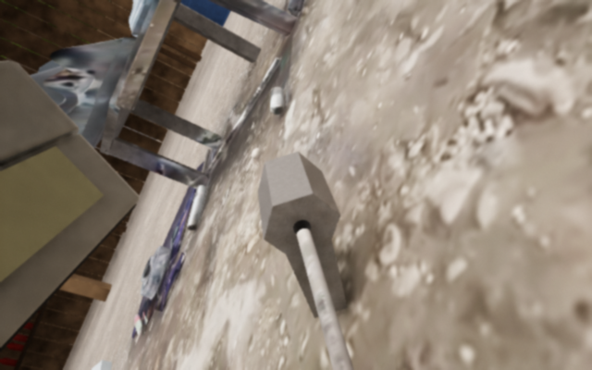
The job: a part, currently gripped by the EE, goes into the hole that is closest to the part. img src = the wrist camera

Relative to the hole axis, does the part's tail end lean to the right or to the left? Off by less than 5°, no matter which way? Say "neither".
neither

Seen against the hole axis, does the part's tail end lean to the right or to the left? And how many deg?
Right, 1°

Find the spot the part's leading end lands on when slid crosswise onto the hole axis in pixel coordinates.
[304, 236]

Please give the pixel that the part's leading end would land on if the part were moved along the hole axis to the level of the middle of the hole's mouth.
[301, 225]

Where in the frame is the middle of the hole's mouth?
[302, 227]

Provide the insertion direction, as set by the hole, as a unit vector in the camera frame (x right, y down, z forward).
[-0.14, -0.49, 0.86]

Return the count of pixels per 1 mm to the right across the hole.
1.7

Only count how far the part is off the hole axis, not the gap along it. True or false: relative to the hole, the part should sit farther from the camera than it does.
True

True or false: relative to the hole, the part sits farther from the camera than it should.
False

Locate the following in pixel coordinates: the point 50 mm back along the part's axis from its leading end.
[324, 303]

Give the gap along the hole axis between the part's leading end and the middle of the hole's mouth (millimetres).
8.5 mm

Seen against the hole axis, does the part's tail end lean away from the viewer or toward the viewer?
Away

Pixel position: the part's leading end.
[303, 233]
